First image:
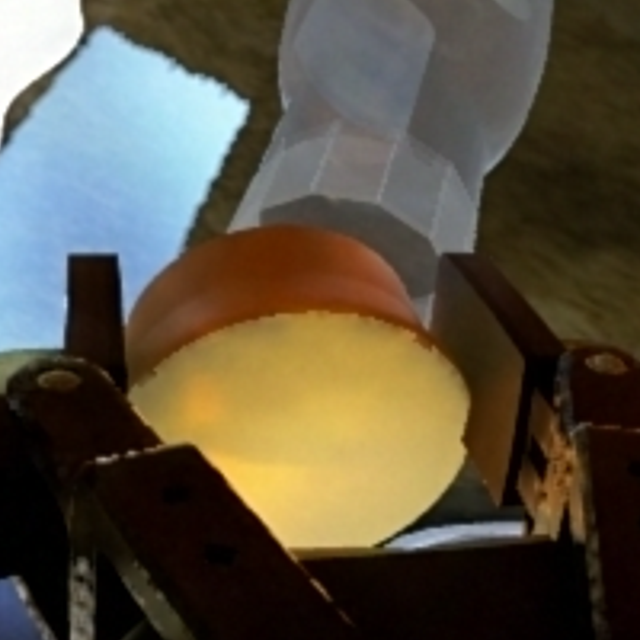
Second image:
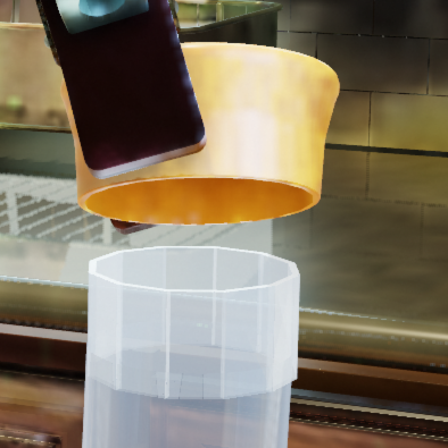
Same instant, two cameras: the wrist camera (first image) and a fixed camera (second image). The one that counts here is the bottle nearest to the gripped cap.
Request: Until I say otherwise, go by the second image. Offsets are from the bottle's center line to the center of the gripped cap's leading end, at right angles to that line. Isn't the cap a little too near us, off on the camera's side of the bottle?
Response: Yes

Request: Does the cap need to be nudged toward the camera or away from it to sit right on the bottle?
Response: Away from it

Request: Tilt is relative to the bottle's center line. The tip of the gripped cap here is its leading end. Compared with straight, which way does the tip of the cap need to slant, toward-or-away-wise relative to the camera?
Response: Away from the camera

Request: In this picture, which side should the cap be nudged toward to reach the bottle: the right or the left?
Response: It should be nudged toward the left.

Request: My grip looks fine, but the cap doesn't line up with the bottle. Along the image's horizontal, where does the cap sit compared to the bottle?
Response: To the right of it.

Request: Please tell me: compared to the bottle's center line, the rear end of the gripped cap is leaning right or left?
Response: left

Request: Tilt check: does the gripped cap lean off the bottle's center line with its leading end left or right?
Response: right

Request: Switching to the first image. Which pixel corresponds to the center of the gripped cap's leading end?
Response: [269, 344]

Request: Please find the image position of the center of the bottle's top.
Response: [339, 292]

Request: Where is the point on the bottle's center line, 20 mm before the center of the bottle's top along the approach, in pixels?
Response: [310, 375]

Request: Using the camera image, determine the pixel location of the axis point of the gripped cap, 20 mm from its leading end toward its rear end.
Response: [287, 437]

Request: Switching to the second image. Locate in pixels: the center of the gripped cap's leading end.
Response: [198, 202]

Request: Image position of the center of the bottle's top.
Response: [191, 267]

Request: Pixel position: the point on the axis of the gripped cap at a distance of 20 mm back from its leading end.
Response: [196, 98]

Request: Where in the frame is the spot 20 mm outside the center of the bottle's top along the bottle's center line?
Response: [193, 164]

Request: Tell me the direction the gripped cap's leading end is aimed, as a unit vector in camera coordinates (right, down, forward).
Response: [0.01, 0.98, -0.19]

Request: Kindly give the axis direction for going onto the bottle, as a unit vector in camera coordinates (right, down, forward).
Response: [-0.01, 0.98, 0.20]

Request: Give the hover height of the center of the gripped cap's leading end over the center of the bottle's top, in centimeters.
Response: 1.4 cm

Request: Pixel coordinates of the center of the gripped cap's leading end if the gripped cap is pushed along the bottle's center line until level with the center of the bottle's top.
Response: [197, 276]

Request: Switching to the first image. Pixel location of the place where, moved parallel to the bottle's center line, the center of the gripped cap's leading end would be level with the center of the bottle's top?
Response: [292, 287]

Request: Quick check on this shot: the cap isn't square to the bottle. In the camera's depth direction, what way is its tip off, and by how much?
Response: Away from the camera, 6.7°
